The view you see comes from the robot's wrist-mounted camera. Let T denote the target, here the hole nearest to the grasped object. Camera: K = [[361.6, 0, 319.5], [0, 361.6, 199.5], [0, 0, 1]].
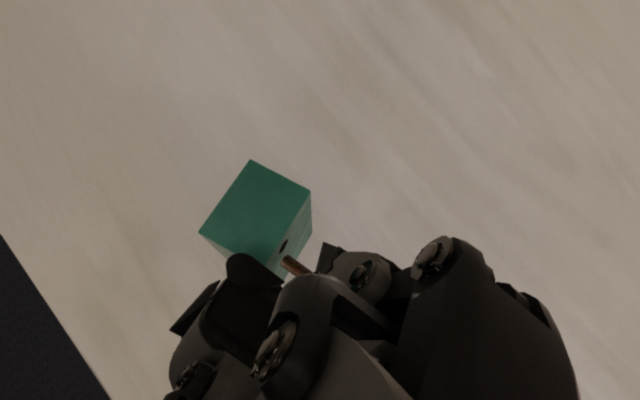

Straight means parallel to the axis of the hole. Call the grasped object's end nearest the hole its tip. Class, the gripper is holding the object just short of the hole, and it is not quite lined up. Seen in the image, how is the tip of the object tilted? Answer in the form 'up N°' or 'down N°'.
up 6.2°
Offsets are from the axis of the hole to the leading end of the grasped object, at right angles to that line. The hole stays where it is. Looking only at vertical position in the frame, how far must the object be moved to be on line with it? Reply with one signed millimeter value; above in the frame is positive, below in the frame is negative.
+4.1 mm
